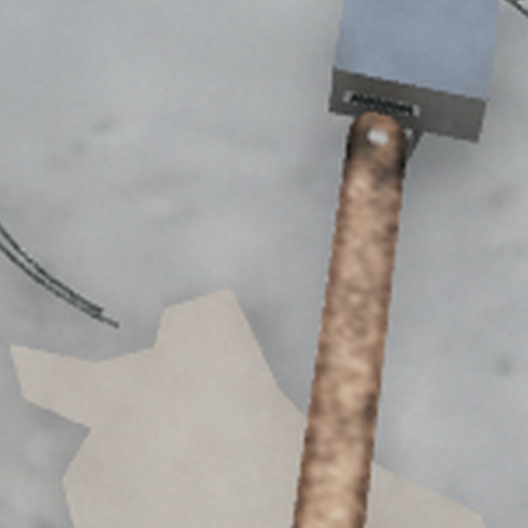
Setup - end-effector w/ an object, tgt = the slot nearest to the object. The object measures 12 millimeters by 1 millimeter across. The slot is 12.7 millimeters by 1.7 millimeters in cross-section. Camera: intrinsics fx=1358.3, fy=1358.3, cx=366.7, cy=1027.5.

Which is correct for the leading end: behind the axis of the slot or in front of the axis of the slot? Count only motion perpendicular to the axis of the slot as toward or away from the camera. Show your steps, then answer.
Leading end at (380, 117), slot at (382, 104)
Gap along the axis ≈ 1.3 mm
Pushed straight in, it lands at (381, 112)
Its miss has a component of 8.0 px away from the viewer
Scale that way ≈ 4.72 px/mm
Offset = 8.0 / 4.72 = 1.7 mm
So: behind
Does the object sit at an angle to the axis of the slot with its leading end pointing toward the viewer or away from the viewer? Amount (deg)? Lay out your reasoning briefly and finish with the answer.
If it were straight, the object would be seen about 39° from end-on
It's seen about 31° from end-on
Its back end leans 39 - 31 = 8° toward the viewer, so its leading end points away from the viewer
So: 8 degrees away
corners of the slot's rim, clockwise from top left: (351, 93), (414, 106), (412, 114), (350, 101)
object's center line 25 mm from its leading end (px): (370, 196)
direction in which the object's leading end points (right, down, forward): [0.08, -0.90, 0.43]
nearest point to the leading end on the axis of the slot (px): (381, 109)
